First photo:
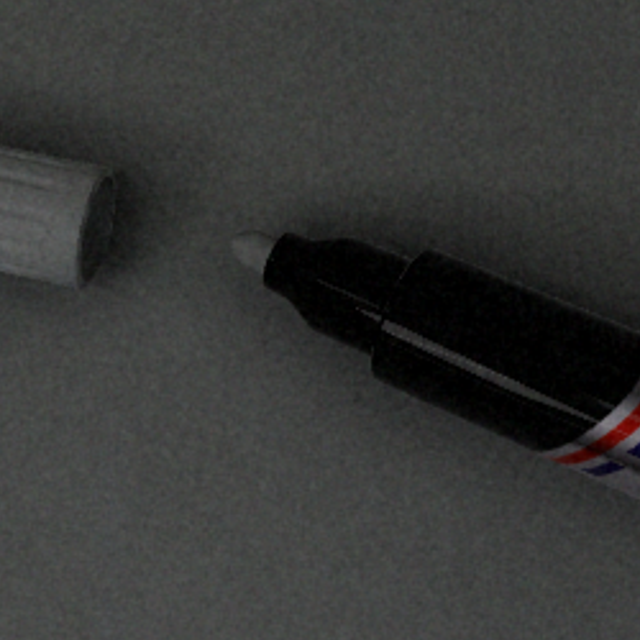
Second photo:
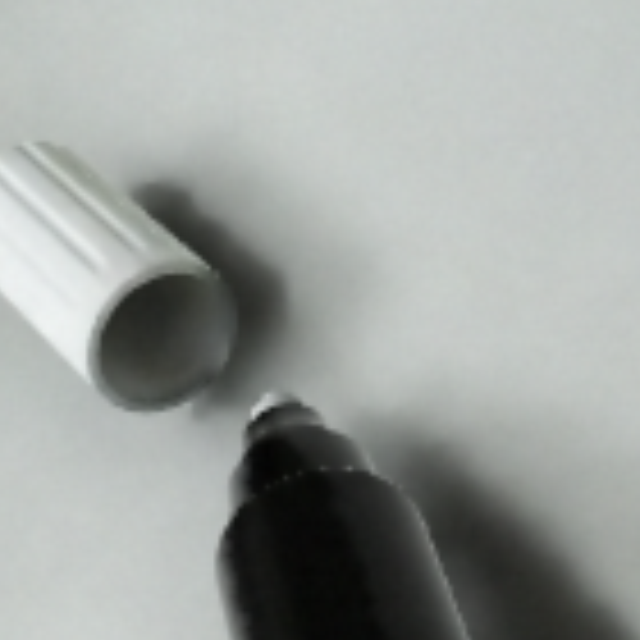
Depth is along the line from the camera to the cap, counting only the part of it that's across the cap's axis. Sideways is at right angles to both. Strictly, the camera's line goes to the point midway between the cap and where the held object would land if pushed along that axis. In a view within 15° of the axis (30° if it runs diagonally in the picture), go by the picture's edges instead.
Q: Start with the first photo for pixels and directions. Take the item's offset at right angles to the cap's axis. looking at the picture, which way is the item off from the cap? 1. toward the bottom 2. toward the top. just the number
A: 2
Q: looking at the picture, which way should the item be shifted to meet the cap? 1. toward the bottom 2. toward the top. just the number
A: 1
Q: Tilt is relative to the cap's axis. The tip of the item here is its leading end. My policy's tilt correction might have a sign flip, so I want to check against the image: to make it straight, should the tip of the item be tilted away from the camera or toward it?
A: The tip should be tilted toward the camera.
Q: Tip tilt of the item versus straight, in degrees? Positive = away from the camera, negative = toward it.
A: +16°
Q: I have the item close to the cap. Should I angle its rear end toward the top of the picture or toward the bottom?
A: Top
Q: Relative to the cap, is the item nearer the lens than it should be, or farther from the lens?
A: Farther
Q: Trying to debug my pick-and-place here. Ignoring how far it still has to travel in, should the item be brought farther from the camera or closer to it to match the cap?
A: Closer
